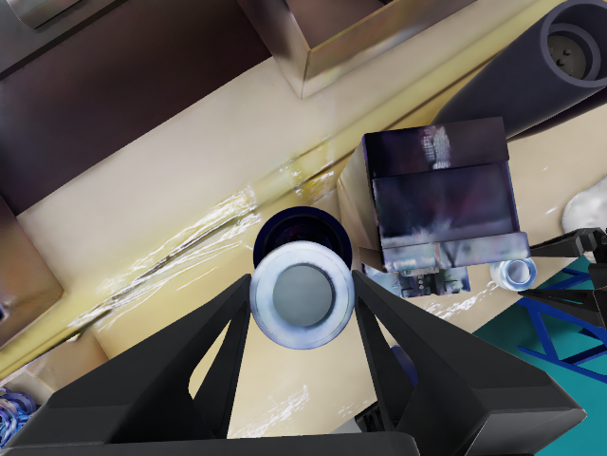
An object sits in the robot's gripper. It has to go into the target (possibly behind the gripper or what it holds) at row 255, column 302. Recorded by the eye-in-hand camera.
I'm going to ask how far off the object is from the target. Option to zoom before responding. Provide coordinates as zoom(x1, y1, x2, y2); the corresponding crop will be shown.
zoom(220, 190, 440, 410)
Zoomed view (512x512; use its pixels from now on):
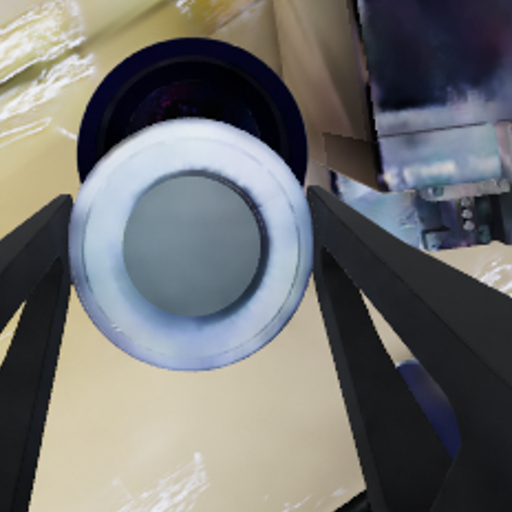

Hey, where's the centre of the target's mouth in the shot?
(192, 152)

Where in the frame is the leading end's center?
(190, 229)

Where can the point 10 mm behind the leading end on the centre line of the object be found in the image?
(191, 240)

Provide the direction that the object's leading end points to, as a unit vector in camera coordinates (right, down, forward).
[-0.02, 0.04, 1.00]

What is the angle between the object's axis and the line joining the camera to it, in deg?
15°

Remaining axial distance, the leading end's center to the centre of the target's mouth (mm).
Unclear from nearly end-on: probably 19 to 34 mm. A side view would help.

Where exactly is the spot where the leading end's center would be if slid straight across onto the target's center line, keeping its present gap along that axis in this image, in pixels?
(191, 160)

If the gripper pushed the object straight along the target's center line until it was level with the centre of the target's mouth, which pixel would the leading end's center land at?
(191, 211)

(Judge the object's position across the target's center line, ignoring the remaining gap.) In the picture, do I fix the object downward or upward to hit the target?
Fix it upward in the picture.
